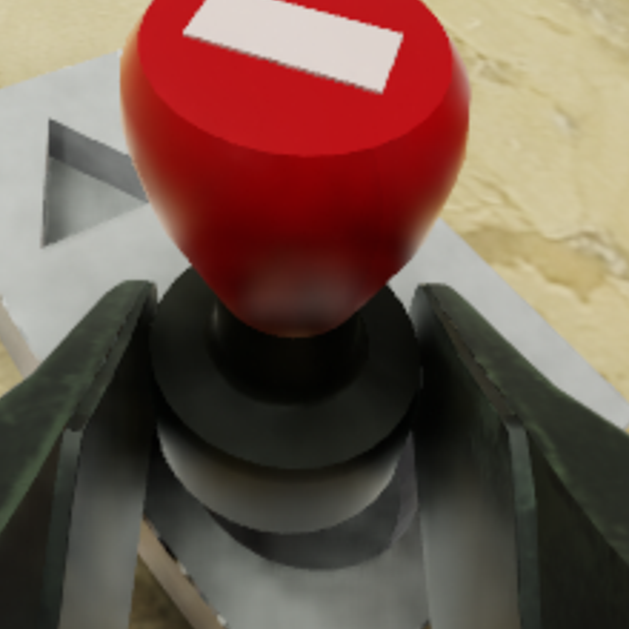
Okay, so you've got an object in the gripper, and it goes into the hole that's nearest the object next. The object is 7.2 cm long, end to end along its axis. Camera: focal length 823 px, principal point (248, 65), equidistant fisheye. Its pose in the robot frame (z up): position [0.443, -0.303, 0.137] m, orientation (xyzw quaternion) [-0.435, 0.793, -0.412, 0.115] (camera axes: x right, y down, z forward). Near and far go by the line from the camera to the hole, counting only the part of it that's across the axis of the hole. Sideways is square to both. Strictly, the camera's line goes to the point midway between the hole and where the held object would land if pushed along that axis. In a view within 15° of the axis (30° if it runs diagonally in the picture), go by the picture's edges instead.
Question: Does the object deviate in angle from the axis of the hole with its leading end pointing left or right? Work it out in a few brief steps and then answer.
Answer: Leading end at (278, 419)
50 mm back along its center line: (277, 205)
If it were straight, that would be at (374, 219)
The difference has a component of 92.0 px left
At about 9.36 px/mm, that's 92.0 / 9.36 = 9.8 mm
Its top leans asin(9.8 / 50) = 11° that way, so its leading end points right
Answer: Right

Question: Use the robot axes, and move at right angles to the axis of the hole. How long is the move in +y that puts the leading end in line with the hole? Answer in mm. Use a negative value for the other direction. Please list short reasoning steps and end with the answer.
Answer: Move right ≈ 6.0 mm, along [-0.90, -0.43, 0.00]
Move away from the camera ≈ -0.2 mm, along [0.43, -0.90, 0.00]
y: 6.0 × -0.43 + -0.2 × -0.9 = -2.4 mm
Answer: -2.4

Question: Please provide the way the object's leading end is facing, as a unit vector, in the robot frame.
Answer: [-0.15, -0.15, -0.98]

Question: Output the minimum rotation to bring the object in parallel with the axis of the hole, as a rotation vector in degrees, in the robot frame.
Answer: [8, -9, 0]

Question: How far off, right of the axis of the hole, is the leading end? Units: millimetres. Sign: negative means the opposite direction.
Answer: -6.0

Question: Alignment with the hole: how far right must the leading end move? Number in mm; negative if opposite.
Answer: 6.0

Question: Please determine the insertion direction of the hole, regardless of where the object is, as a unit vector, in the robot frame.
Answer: [0.00, 0.00, -1.00]

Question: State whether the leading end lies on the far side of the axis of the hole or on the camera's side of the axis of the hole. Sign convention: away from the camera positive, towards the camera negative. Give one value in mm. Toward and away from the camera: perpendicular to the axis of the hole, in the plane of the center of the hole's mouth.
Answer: 0.2

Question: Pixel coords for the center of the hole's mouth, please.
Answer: (305, 451)

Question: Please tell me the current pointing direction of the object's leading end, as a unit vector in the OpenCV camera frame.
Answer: [0.03, 0.78, 0.62]

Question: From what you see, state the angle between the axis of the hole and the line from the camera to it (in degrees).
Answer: 27

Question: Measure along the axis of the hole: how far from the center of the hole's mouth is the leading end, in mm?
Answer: 4.9 mm

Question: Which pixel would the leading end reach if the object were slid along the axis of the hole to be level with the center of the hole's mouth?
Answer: (272, 432)

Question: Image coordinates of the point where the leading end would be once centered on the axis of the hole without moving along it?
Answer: (313, 438)

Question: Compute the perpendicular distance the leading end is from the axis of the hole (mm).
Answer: 6.0
